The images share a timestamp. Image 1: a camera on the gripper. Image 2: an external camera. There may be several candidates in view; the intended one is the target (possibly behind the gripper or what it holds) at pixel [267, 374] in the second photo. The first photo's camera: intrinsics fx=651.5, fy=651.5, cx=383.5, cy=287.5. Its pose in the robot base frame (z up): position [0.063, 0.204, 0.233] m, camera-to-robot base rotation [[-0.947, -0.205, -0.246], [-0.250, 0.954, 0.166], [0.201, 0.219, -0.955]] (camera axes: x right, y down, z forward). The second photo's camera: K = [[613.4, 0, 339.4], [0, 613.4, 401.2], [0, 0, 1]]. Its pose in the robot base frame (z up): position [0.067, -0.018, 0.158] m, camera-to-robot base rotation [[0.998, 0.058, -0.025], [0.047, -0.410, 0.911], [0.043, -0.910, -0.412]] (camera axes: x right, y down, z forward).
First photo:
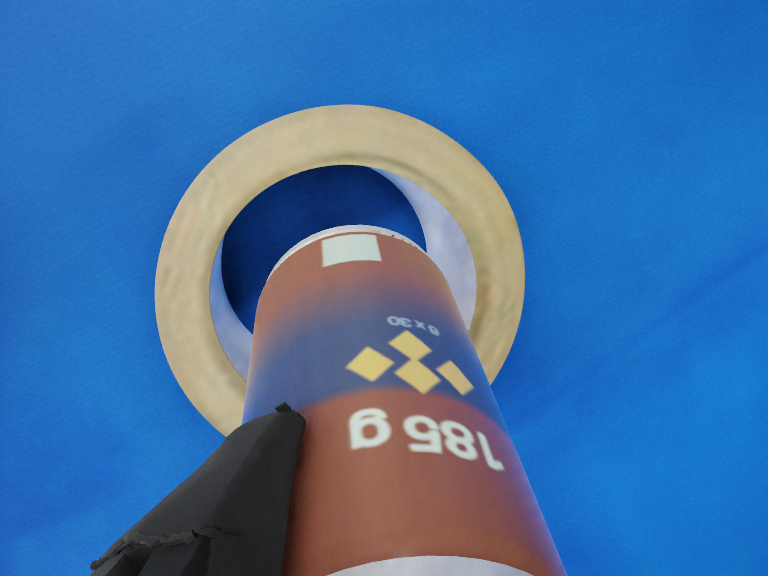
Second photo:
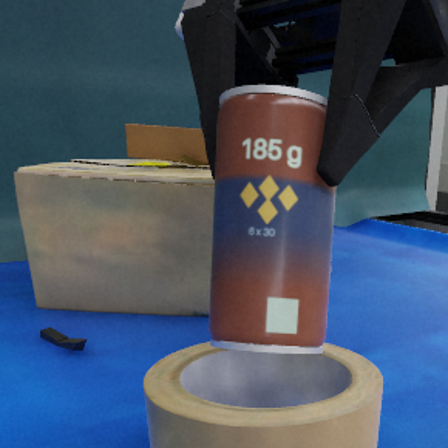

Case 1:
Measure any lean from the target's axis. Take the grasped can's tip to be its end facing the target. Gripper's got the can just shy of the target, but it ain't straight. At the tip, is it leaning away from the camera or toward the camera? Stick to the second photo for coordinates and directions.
Toward
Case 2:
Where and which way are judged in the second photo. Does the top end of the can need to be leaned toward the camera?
Yes
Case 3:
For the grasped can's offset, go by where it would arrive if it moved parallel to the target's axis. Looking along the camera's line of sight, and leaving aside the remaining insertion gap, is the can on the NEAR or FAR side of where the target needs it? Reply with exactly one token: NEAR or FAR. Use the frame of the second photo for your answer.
FAR
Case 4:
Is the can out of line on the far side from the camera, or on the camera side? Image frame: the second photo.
On the far side from the camera, 1.2 mm.
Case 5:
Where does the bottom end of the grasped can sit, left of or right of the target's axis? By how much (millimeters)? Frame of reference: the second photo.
0.0 mm
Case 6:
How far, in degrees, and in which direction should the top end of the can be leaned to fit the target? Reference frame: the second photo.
3° to the left
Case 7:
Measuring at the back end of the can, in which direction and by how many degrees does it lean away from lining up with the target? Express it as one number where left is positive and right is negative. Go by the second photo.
-3°
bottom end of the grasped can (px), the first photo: [354, 310]
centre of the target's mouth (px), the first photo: [348, 296]
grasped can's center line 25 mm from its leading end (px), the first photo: [362, 364]
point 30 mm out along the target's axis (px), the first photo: [367, 324]
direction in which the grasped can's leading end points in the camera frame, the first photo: [-0.11, -0.48, 0.87]
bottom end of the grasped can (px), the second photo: [267, 348]
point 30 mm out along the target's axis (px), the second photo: [266, 310]
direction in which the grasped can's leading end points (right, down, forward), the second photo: [-0.07, 0.99, 0.14]
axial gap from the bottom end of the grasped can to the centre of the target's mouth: 11.9 mm
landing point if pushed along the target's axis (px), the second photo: [267, 373]
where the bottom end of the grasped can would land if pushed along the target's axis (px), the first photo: [348, 300]
